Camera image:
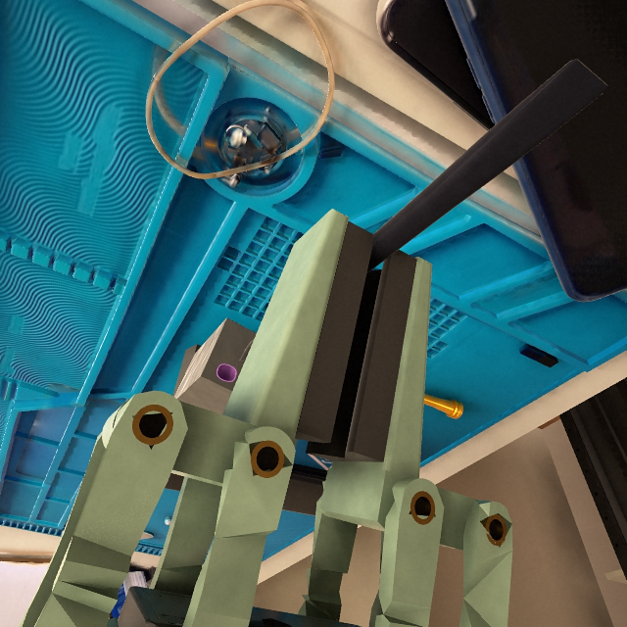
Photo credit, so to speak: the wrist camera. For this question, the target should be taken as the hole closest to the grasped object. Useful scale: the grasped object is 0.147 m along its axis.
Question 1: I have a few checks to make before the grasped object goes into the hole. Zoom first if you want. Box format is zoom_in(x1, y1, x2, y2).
zoom_in(180, 330, 280, 430)
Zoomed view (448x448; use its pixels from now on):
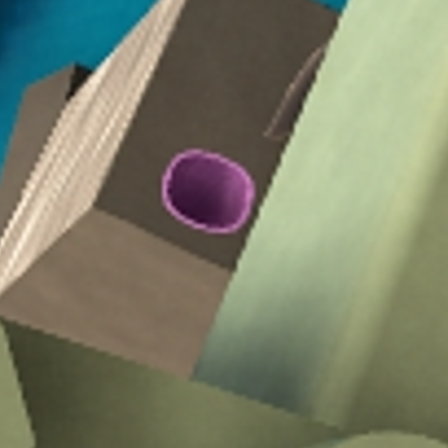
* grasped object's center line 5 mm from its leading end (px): [289, 121]
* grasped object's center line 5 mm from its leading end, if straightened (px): [289, 120]
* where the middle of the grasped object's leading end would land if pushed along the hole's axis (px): [156, 233]
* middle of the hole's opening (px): [208, 191]
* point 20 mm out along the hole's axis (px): [279, 131]
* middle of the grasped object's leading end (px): [268, 138]
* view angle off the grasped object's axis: 27°

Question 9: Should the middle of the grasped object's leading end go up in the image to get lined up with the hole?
yes

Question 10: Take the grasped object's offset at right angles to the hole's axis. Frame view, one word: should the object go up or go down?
up

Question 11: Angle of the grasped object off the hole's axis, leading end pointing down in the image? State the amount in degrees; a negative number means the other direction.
-1
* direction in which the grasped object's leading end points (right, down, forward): [-0.48, 0.37, 0.79]
